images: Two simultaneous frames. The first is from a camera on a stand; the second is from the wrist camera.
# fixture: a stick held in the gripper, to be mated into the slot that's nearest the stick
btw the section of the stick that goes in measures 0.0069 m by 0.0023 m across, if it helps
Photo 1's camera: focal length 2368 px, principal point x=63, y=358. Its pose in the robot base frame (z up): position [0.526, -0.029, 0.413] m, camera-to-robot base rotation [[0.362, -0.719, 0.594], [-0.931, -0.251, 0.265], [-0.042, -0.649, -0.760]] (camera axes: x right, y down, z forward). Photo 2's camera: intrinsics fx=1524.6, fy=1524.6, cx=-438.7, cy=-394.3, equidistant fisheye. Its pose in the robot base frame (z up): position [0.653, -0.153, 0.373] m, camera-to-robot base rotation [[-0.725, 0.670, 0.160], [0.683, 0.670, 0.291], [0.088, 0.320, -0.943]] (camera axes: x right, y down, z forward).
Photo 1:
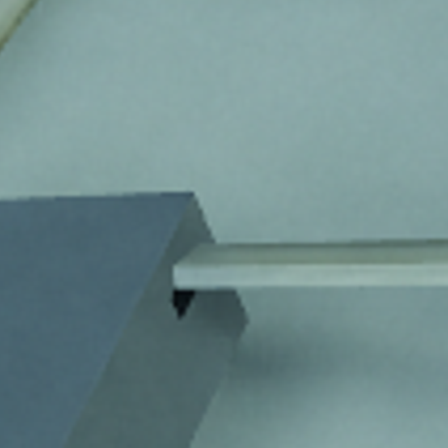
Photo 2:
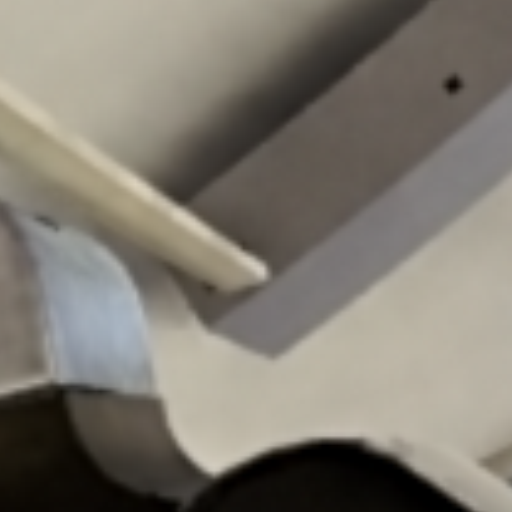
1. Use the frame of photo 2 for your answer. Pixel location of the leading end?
x=244, y=279
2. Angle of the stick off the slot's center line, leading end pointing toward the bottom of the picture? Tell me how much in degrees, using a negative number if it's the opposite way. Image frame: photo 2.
0
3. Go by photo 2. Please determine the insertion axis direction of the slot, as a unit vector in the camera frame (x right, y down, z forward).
[0.61, 0.51, 0.61]
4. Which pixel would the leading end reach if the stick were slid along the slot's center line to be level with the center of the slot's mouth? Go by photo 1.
x=172, y=266
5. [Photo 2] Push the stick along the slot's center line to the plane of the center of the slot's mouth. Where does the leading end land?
x=247, y=281
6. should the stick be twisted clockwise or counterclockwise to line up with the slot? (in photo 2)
counterclockwise
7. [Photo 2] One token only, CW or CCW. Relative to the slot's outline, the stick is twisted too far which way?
CW
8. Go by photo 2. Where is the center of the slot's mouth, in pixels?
x=226, y=268
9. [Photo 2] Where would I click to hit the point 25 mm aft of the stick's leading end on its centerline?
x=198, y=248
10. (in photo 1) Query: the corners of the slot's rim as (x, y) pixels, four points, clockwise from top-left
x=197, y=244, x=207, y=268, x=181, y=321, x=170, y=298
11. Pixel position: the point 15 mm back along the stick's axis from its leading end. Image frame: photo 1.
x=326, y=264
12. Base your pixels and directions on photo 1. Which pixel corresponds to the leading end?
x=188, y=266
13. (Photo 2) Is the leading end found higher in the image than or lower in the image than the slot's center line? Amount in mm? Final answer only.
3 mm lower
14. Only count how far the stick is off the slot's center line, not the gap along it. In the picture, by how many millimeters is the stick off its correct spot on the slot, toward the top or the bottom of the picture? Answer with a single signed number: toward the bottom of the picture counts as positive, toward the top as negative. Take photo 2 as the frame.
+3 mm
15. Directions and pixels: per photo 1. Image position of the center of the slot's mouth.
x=189, y=282
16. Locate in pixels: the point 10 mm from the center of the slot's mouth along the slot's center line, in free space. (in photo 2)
x=207, y=257
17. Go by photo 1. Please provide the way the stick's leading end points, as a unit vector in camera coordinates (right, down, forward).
[-0.85, -0.01, 0.53]
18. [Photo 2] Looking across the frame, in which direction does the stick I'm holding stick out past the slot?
To the right.
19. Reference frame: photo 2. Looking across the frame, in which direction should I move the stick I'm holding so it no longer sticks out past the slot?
To the left.
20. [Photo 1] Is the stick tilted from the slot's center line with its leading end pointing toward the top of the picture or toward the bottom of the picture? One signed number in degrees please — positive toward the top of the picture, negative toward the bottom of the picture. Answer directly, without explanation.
+1
